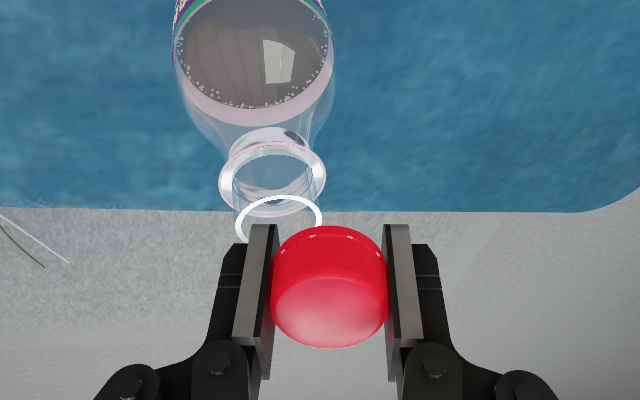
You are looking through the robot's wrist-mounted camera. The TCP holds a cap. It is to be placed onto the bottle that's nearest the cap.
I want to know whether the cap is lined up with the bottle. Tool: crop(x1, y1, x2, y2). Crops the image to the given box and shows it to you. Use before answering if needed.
crop(200, 110, 450, 360)
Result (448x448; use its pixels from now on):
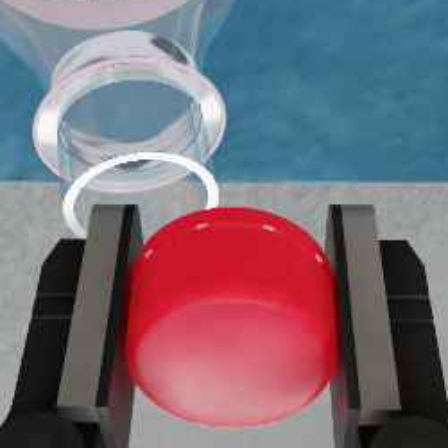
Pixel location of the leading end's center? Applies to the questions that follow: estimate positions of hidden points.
(231, 282)
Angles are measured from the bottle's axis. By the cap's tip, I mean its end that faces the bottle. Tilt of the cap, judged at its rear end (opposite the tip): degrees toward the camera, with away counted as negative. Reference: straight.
13.0°
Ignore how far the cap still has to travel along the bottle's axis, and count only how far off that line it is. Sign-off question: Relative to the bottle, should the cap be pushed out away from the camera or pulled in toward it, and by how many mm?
In toward the camera, 4.7 mm
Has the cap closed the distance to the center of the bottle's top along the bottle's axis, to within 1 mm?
no
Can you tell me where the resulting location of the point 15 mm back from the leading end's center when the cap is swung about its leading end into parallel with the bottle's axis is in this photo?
(249, 369)
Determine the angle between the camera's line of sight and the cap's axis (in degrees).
44.0°
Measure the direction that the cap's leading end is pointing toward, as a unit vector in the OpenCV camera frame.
[0.02, -0.60, 0.80]
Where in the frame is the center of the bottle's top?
(141, 205)
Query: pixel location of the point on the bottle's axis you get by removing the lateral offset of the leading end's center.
(152, 279)
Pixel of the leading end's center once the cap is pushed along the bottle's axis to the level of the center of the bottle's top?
(217, 210)
